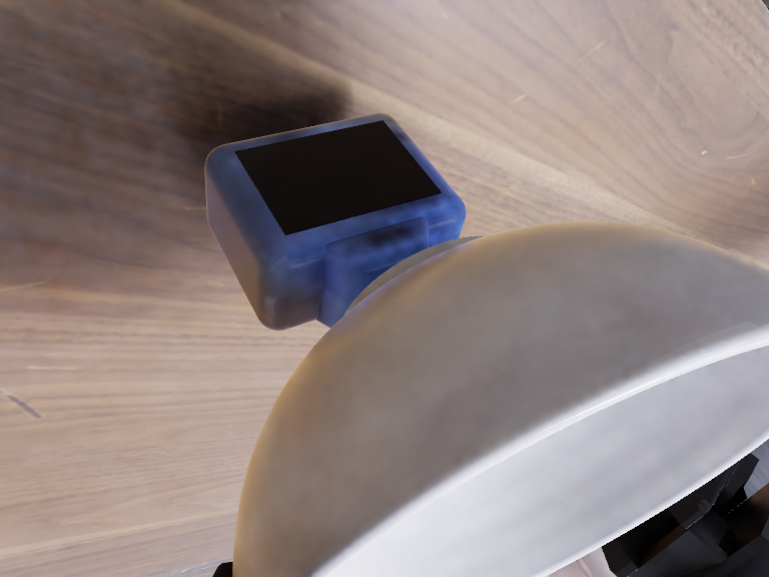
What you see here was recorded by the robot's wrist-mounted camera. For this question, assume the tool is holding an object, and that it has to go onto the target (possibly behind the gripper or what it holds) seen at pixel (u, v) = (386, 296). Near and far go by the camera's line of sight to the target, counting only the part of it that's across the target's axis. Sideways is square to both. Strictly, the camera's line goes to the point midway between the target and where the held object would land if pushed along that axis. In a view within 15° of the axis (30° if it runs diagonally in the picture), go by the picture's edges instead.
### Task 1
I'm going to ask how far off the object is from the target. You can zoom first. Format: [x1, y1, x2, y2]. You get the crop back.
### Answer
[270, 147, 700, 577]
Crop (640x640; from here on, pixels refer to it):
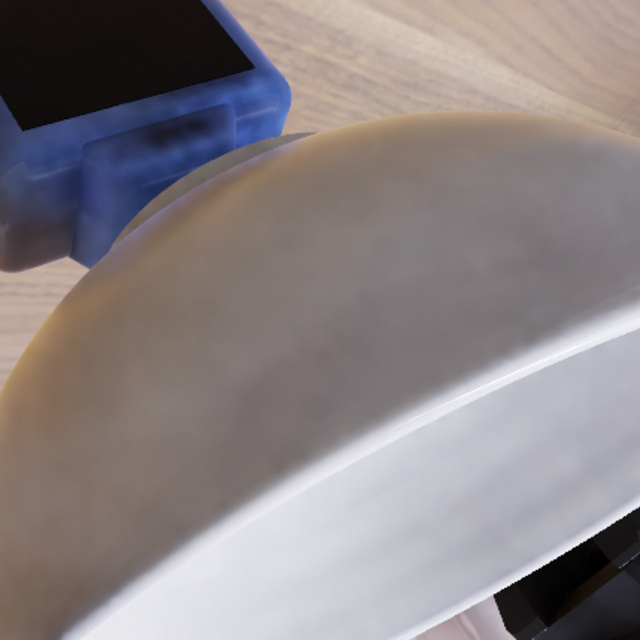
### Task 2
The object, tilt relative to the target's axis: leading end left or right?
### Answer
right
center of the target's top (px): (173, 222)
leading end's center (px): (239, 237)
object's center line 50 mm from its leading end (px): (376, 481)
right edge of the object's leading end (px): (372, 161)
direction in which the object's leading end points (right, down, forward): [-0.40, -0.76, 0.52]
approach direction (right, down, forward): [-0.48, -0.71, 0.51]
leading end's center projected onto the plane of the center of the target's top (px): (211, 196)
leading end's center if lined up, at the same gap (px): (201, 263)
